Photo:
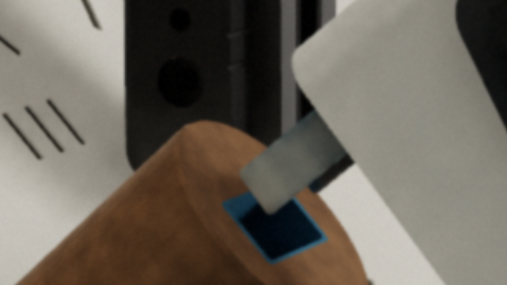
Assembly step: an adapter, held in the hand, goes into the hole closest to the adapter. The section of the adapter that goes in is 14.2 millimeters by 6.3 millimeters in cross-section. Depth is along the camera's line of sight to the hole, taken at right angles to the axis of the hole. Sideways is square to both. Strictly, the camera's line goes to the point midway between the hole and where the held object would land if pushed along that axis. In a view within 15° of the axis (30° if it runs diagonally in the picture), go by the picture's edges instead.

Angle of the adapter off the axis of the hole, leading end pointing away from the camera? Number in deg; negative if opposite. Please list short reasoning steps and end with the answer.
Leading end at [277, 183]
20 mm back along its center line: [398, 84]
If it were straight, that would be at [395, 74]
The difference has a component of 3.7 px nearer to the camera
At about 3.16 px/mm, that's 3.7 / 3.16 = 1.2 mm
Its back end leans asin(1.2 / 20) = 3° that way, so its leading end points further from the camera
=> 3
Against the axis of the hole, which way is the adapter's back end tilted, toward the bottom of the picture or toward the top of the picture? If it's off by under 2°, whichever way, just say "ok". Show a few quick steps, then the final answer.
Leading end at [277, 183]
20 mm back along its center line: [398, 84]
If it were straight, that would be at [395, 74]
The difference has a component of 9.2 px toward the bottom of the picture
At about 8.75 px/mm, that's 9.2 / 8.75 = 1.1 mm
Its back end leans asin(1.1 / 20) = 3° that way, so its leading end points toward the top of the picture
=> Down
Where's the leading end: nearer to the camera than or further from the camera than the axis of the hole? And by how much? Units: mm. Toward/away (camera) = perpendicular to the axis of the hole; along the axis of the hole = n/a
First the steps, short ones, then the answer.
Leading end at [277, 183], hole at [275, 221]
Gap along the axis ≈ 4.6 mm
Pushed straight in, it lands at [250, 208]
Its miss has a component of 9.3 px nearer to the camera
Scale that way ≈ 3.4 px/mm
Offset = 9.3 / 3.4 = 2.7 mm
=> 2.7 mm nearer
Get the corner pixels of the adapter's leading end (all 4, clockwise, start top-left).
[235, 173], [286, 150], [318, 194], [267, 217]
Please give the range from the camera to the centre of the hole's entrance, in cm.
56.1 cm
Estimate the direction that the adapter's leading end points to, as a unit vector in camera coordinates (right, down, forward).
[-0.68, 0.56, 0.47]
